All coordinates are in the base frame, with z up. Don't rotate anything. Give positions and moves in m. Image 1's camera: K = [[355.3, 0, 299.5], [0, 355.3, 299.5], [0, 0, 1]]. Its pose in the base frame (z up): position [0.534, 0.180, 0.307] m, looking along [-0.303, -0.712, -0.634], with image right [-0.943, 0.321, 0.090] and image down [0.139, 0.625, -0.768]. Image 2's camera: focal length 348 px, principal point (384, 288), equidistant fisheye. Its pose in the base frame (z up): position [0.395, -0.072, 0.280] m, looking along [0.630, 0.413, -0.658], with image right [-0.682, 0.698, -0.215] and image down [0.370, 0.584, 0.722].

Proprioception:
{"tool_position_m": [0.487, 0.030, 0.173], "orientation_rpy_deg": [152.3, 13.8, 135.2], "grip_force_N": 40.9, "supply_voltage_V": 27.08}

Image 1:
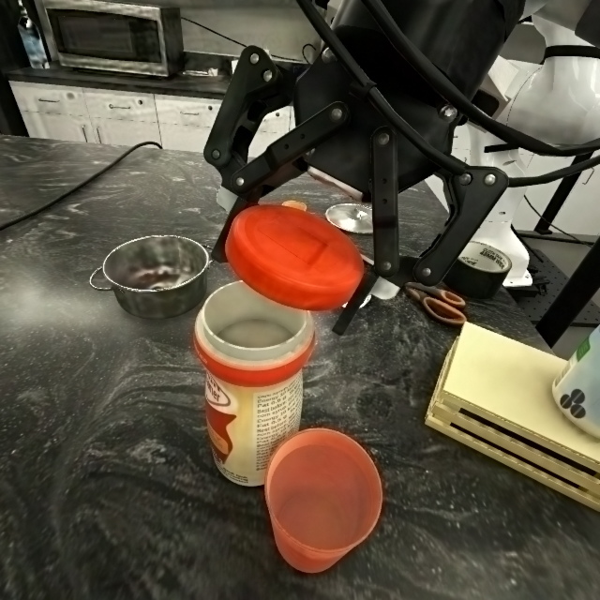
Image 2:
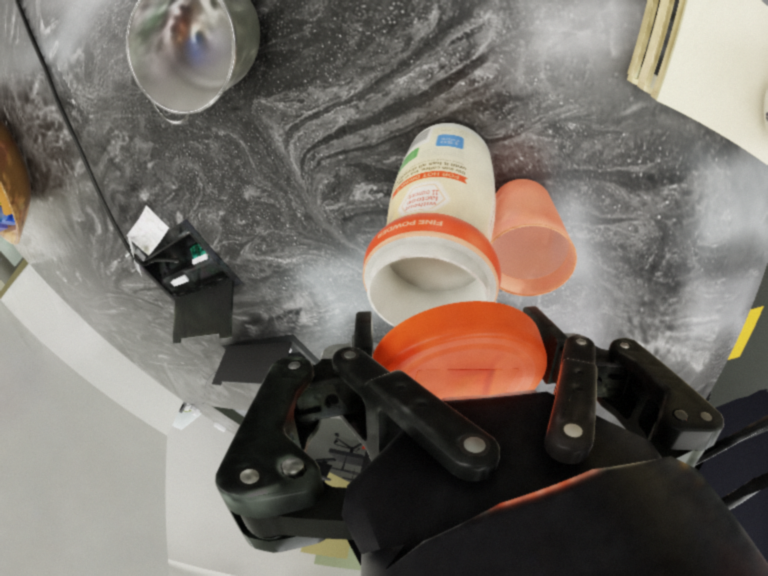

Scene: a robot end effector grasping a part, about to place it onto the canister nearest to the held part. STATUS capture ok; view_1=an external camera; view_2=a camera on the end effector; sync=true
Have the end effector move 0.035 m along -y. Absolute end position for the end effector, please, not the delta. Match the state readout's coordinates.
[0.487, -0.005, 0.173]
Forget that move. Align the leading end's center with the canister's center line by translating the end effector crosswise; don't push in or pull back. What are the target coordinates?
[0.505, 0.023, 0.173]
